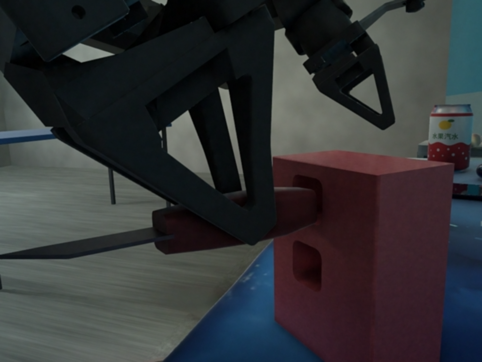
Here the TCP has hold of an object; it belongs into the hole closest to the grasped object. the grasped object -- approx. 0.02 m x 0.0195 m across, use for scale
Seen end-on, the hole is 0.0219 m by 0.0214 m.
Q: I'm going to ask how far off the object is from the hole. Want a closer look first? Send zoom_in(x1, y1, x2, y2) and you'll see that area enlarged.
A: zoom_in(140, 70, 380, 310)
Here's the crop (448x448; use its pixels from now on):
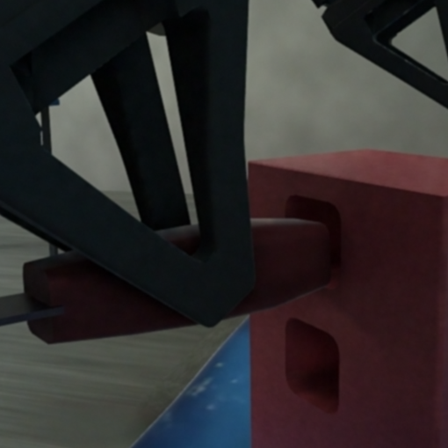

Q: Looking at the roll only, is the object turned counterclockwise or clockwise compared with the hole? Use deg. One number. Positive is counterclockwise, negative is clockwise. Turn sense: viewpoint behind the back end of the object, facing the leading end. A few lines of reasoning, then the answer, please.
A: Across its leading end, its midline runs from [306, 219] to [308, 284]
Matched to the hole, that would run from [308, 220] to [307, 283]
So it's rolled about 4° counterclockwise
Answer: +4

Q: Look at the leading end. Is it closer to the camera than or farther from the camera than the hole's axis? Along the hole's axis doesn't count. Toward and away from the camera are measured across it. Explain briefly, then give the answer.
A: Leading end at [307, 252], hole at [311, 240]
Gap along the axis ≈ 3.0 mm
Pushed straight in, it lands at [317, 250]
Its miss has a component of 4.1 px closer to the camera
Scale that way ≈ 2.5 px/mm
Offset = 4.1 / 2.5 = 1.6 mm
Answer: closer

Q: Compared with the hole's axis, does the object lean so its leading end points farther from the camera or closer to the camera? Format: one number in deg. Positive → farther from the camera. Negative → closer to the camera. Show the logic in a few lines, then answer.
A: If it were straight, the object would be seen about 53° from end-on
It's seen about 50° from end-on
Its back end leans 53 - 50 = 3° closer to the camera, so its leading end points farther from the camera
Answer: +3

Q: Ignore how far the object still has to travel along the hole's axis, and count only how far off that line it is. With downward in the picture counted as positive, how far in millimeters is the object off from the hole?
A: +2.6 mm

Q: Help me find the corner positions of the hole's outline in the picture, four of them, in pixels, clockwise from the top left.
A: [284, 192], [341, 204], [340, 293], [285, 272]

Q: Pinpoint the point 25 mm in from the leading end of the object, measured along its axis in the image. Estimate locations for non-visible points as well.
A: [223, 267]

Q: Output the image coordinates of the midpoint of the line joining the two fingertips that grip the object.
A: [202, 294]

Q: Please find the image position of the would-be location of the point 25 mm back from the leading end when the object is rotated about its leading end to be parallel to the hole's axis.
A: [220, 267]
